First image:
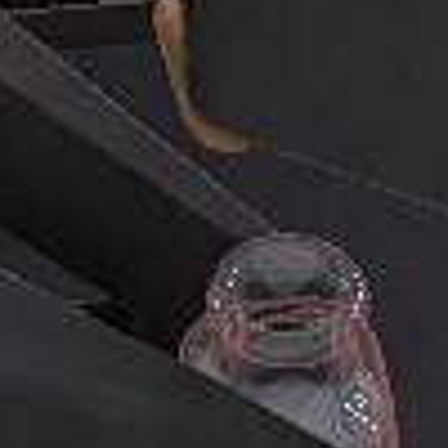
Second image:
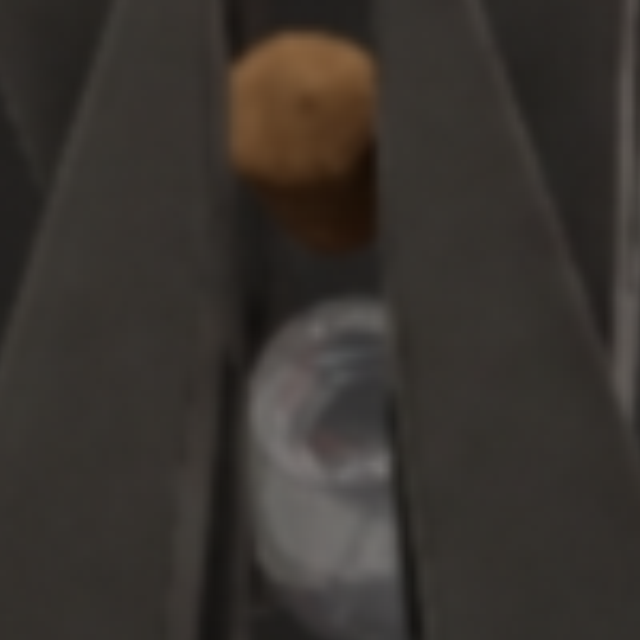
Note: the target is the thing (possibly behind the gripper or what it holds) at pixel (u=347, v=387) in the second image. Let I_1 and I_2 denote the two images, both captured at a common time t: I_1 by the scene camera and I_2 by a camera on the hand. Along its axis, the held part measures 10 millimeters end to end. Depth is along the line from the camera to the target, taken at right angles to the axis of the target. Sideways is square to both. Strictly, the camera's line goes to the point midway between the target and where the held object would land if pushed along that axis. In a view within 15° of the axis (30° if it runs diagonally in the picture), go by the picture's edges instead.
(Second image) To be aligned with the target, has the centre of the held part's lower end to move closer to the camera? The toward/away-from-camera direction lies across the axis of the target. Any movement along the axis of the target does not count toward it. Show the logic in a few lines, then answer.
The second image: bottom at (341, 211), target at (347, 387)
The first image: bottom at (230, 125), target at (288, 289)
Let g be the gap along the axis, d the offset away from the second image's camera, and s the offset to the right in the second image
s ≈ 3.4 mm
In the second image it looks 7.4 mm out along the axis: 0.45 g + 0.89 d - 0.03 s = 7.4
In the first image it looks 9.9 mm out along the axis: 0.66 g - 0.36 d + 0.66 s = 9.9
Solving: g = 12.7 mm, d = 2.0 mm
Answer: yes
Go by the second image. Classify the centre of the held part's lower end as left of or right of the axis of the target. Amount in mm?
right, 3.4 mm
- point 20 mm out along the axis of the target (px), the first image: (284, 56)
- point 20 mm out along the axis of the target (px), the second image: (252, 200)
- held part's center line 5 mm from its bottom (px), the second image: (318, 159)
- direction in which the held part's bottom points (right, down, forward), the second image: [0.23, 0.45, 0.86]
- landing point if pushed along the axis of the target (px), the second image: (393, 327)
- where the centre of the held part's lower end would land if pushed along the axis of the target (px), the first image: (236, 266)
